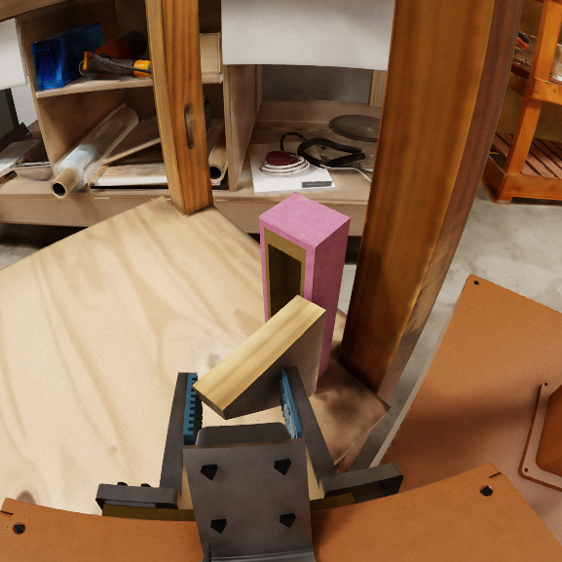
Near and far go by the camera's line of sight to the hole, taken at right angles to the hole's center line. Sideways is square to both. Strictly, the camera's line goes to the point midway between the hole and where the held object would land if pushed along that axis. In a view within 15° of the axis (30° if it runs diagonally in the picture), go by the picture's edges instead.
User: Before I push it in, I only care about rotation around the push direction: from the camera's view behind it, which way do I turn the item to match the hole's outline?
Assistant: Clockwise
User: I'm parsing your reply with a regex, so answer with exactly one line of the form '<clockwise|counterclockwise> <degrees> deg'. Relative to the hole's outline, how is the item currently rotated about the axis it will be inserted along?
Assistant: counterclockwise 2 deg
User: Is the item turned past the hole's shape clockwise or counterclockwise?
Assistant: counterclockwise
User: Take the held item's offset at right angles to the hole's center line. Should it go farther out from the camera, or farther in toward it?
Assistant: Farther in toward the camera, 7.5 mm.
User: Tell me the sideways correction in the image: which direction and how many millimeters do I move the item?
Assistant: Left, 28.5 mm
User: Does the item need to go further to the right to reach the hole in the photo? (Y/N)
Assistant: N
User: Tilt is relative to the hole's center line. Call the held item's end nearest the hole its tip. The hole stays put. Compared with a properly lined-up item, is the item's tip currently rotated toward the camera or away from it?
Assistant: The tip is rotated 4° away from the camera.
